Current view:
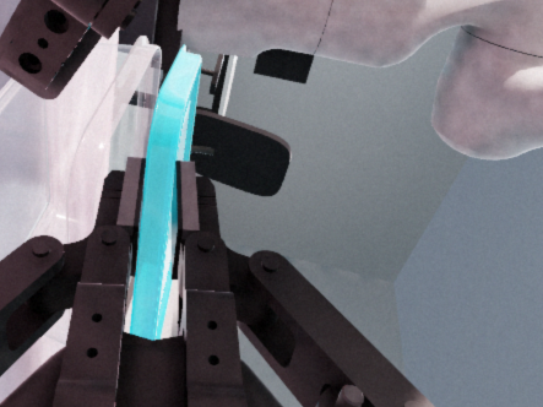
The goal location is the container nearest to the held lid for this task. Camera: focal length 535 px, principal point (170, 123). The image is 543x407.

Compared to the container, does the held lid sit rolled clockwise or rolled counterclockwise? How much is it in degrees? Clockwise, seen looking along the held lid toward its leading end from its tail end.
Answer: clockwise, 15.9°
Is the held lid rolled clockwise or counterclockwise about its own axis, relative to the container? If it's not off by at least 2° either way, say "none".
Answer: clockwise
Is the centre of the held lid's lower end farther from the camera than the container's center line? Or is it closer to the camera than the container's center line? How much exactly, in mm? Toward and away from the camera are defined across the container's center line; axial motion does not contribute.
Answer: Unclear from this view: somewhere between 3.0 mm closer and 12.0 mm farther. I'd look again from closer, or from another side.
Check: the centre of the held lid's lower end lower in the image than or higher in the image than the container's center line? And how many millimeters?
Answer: higher, 0.8 mm
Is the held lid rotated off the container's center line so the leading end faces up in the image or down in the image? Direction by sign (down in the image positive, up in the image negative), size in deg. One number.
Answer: 4.5
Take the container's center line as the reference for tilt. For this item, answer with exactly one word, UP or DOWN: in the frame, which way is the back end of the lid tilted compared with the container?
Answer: UP
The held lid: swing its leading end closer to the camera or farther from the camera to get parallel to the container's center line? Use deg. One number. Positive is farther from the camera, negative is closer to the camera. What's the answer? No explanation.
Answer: 1.0
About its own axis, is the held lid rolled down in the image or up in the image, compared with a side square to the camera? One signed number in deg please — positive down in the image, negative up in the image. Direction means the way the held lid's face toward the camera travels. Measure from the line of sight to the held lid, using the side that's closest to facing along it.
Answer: 31.1
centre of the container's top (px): (126, 203)
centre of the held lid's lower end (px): (156, 209)
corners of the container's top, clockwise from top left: (164, 30), (143, 222), (89, 374), (93, 168)
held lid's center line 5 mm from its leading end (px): (166, 211)
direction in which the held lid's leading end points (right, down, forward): [-0.99, -0.14, 0.09]
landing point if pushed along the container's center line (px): (129, 202)
